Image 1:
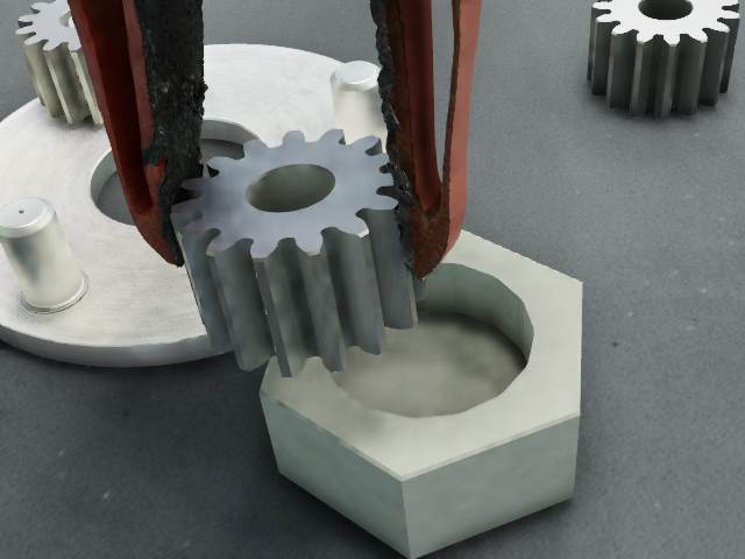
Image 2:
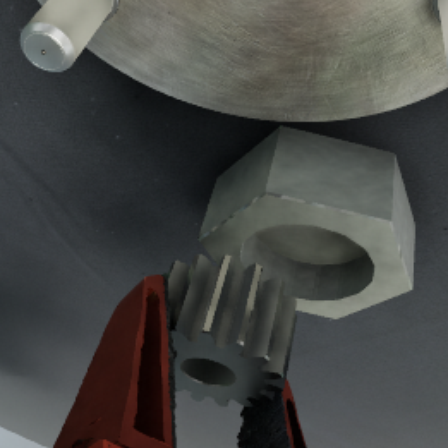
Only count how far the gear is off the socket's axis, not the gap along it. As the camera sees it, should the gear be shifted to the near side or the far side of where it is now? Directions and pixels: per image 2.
the far side

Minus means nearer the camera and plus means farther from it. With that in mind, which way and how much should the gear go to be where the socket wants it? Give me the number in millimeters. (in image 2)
+1 mm

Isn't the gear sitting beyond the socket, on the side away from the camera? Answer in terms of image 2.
No

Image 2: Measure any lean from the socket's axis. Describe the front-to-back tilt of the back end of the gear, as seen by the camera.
Leaning toward the camera

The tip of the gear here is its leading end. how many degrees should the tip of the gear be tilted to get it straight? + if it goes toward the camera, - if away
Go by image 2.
+7.2°

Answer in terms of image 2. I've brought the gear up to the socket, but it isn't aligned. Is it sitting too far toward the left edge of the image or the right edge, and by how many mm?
The left edge, 21 mm

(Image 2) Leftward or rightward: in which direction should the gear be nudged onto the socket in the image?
Rightward
